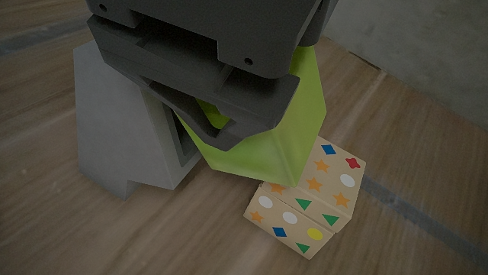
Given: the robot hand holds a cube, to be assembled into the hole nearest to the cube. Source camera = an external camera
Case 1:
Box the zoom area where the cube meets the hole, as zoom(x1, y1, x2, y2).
zoom(110, 0, 360, 250)
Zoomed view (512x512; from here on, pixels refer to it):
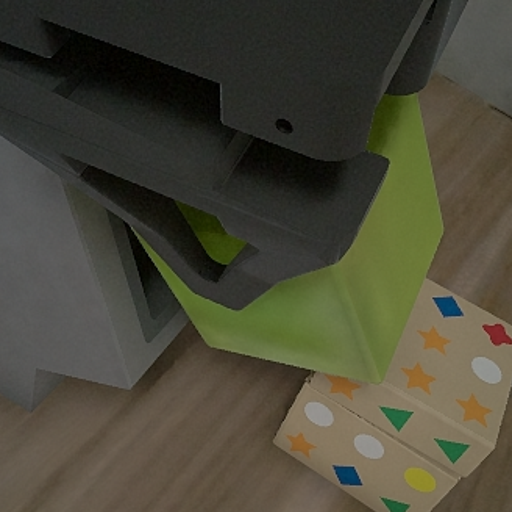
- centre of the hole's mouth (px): (185, 183)
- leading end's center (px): (216, 217)
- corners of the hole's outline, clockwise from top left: (97, 130), (217, 52), (247, 219), (152, 322)
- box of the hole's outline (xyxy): [97, 52, 247, 322]
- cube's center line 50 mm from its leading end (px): (374, 236)
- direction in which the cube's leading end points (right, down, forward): [-0.86, -0.14, 0.49]
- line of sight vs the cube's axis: 55°
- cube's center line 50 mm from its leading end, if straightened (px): (380, 233)
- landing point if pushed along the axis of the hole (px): (193, 215)

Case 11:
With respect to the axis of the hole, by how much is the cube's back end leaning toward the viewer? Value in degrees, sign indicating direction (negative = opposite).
5

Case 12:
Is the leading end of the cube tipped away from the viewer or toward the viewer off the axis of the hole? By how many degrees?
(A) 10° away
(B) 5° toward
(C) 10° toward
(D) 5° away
D

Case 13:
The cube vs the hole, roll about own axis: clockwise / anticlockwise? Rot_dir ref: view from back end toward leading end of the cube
anticlockwise

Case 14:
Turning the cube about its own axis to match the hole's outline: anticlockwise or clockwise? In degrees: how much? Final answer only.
clockwise, 18°

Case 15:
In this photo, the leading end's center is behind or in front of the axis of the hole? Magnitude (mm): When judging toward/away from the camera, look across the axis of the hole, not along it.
behind, 5.3 mm

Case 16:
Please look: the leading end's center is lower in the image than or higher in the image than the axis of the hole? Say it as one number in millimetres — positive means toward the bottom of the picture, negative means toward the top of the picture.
9.1
